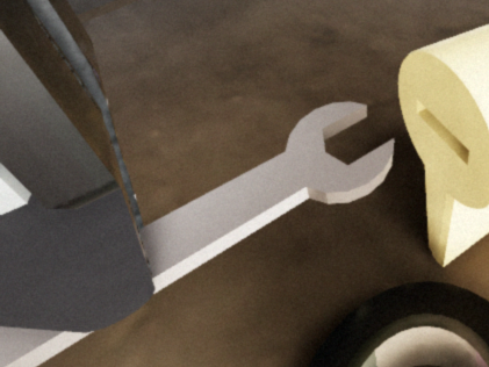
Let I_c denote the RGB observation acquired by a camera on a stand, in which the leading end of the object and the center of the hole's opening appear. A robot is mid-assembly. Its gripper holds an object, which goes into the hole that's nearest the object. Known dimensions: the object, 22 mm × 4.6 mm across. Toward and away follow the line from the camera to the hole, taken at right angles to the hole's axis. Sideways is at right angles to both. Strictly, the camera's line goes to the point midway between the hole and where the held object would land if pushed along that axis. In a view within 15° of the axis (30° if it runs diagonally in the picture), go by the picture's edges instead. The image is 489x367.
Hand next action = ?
Swing the object's back end 5° up in the image, pivoting on its leading end. Roll it 11° counterclockwise, as seen from its back end. Shift the object 7 mm down in the image and 5 mm away from the camera. Then guide it straight in.

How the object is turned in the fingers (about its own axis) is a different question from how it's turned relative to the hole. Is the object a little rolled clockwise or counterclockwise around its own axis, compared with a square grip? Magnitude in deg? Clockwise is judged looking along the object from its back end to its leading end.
clockwise, 10°

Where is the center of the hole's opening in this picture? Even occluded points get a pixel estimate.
(440, 129)

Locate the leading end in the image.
(379, 126)

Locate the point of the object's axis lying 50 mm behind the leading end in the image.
(102, 286)

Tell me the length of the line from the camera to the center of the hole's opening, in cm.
9.9 cm

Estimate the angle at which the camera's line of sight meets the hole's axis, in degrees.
64°

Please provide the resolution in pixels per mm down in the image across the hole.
3.9

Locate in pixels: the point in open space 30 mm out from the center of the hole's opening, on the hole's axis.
(329, 187)

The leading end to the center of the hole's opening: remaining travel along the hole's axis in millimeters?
16 mm

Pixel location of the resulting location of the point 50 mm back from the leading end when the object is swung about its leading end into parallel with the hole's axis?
(95, 257)

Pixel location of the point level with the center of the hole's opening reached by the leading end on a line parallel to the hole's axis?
(436, 100)

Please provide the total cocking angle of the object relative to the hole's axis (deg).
5°
